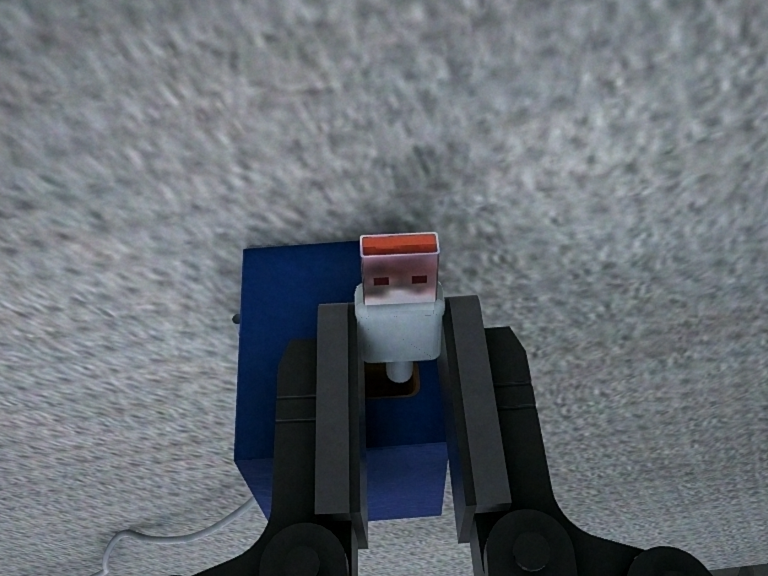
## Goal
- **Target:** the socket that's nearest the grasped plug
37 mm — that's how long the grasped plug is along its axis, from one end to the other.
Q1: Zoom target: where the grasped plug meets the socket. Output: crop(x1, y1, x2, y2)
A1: crop(290, 190, 520, 420)
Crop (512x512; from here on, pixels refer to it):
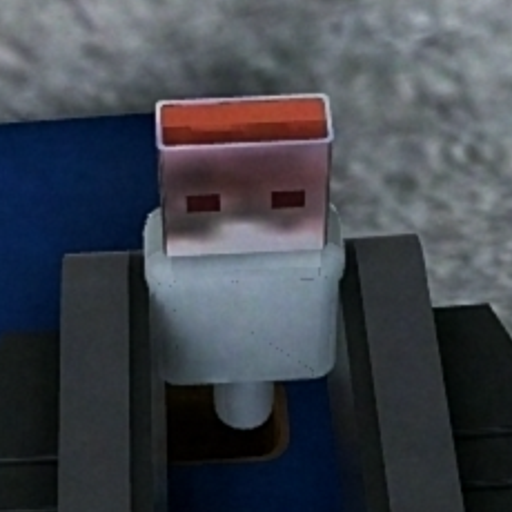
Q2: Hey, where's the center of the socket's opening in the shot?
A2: (189, 420)
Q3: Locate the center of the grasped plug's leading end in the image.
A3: (243, 406)
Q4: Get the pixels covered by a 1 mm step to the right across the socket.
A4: 11.4
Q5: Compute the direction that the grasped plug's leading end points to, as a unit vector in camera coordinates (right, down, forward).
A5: [0.02, 0.62, 0.78]
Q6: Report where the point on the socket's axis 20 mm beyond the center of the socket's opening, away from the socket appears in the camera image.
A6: (178, 305)
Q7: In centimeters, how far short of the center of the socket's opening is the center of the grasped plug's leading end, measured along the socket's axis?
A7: 0.27 cm
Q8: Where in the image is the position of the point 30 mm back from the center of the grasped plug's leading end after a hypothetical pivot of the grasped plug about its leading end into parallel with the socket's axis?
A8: (238, 214)
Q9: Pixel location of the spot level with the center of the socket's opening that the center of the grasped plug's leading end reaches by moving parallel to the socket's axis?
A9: (244, 420)
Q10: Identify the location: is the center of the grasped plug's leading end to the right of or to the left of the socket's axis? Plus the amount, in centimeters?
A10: right, 0.48 cm
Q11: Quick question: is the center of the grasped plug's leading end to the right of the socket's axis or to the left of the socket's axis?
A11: right
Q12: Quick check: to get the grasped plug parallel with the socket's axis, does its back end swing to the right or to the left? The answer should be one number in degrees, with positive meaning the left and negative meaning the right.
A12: 1.0
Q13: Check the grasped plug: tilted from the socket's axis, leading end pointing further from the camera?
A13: no
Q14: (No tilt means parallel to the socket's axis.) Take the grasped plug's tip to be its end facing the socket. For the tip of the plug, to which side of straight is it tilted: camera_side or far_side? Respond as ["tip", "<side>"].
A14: ["tip", "camera_side"]
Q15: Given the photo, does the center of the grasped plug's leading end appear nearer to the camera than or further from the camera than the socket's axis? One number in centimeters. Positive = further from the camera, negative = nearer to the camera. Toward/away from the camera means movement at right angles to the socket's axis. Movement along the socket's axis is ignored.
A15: -0.03
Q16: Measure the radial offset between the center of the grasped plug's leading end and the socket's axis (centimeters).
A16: 0.48 cm
